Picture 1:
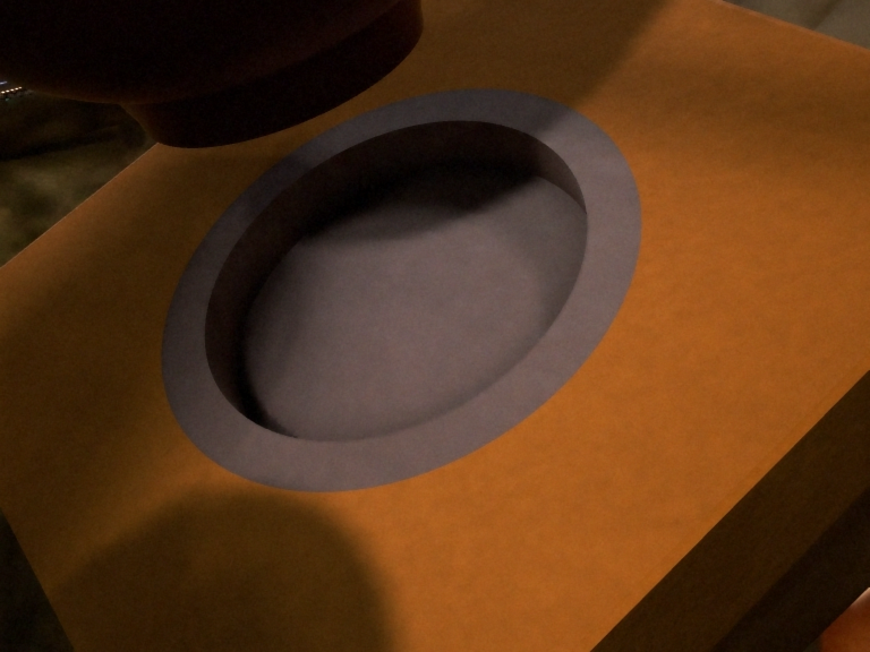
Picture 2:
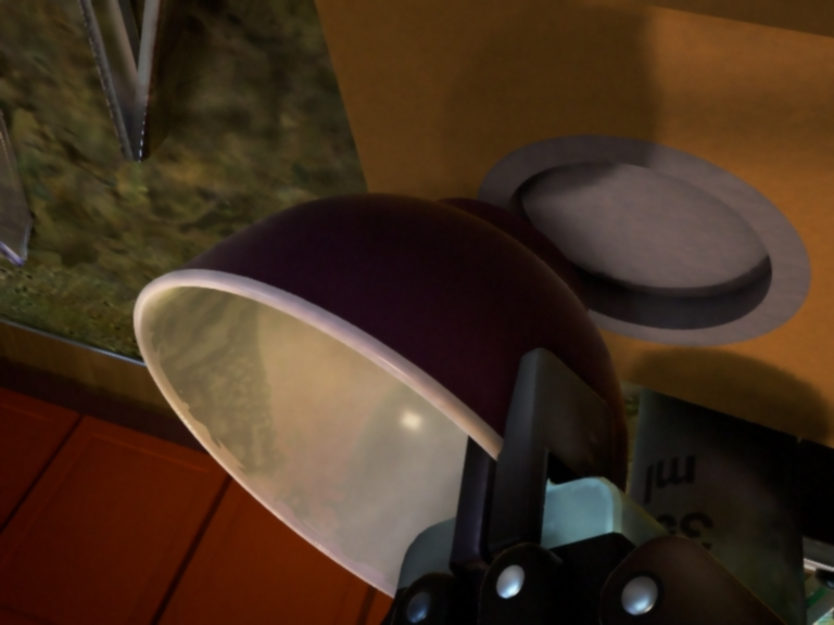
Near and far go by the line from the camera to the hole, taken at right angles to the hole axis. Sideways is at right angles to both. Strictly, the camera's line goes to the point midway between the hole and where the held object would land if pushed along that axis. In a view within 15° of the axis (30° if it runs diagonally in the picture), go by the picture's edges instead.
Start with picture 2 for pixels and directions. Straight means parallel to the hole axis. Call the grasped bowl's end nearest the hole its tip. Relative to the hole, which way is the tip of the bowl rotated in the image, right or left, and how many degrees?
Right, 9.2 degrees

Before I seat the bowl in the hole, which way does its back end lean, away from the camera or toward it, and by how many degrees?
Toward the camera, by 8.3 degrees.

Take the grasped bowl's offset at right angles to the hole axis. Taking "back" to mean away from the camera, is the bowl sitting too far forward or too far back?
too far forward

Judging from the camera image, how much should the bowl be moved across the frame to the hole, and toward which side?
29.5 mm toward the right

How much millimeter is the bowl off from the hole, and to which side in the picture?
29.5 mm to the left
